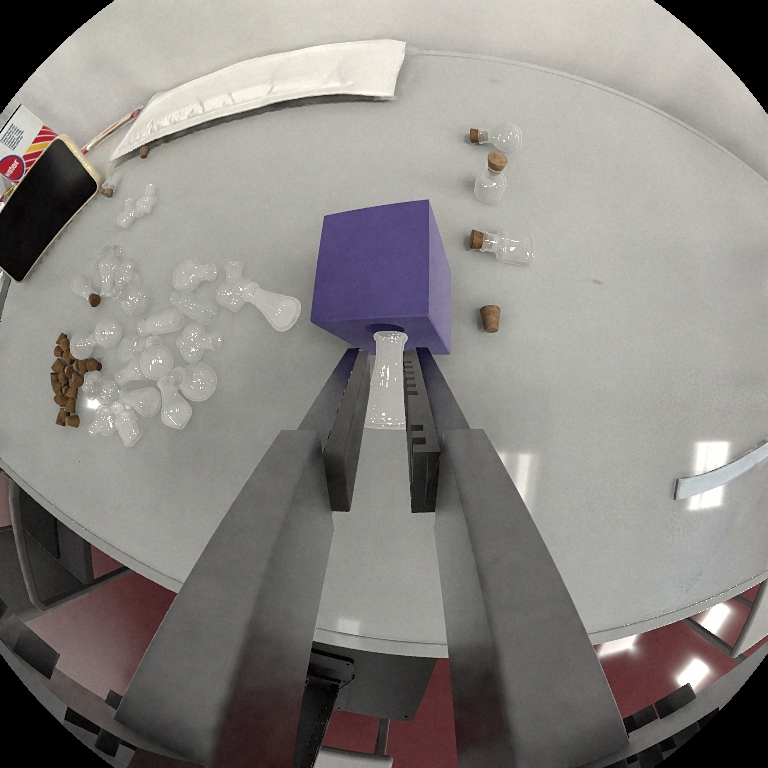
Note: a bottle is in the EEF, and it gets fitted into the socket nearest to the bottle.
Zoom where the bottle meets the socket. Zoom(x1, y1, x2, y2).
zoom(300, 280, 490, 470)
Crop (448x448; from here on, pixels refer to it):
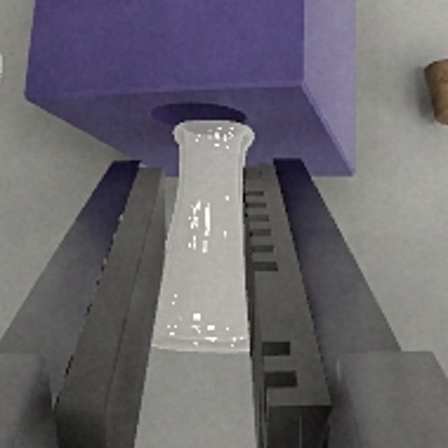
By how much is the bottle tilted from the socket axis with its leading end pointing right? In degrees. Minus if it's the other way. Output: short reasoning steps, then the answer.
Leading end at [214, 127]
20 mm back along its center line: [206, 283]
If it were straight, that would be at [206, 283]
The difference has a component of 0.3 px right
At about 7.99 px/mm, that's 0.3 / 7.99 = 0.0 mm
Its rear end leans asin(0.0 / 20) = 0° that way
So: 0
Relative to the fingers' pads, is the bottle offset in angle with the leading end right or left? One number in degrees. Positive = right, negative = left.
3
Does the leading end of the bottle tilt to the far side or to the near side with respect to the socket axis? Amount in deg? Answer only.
0°
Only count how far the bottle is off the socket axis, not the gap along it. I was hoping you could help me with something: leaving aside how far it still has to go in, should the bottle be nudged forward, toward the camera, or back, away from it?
forward
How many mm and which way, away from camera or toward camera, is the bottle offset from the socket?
4.0 mm away from the camera.
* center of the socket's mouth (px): [197, 116]
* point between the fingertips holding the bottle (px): [207, 208]
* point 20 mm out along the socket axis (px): [189, 278]
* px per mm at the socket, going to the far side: 2.1
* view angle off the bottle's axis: 76°
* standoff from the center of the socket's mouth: 0.3 mm
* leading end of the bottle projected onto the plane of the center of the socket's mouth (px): [214, 125]
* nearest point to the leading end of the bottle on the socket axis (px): [197, 118]
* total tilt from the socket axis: 0°
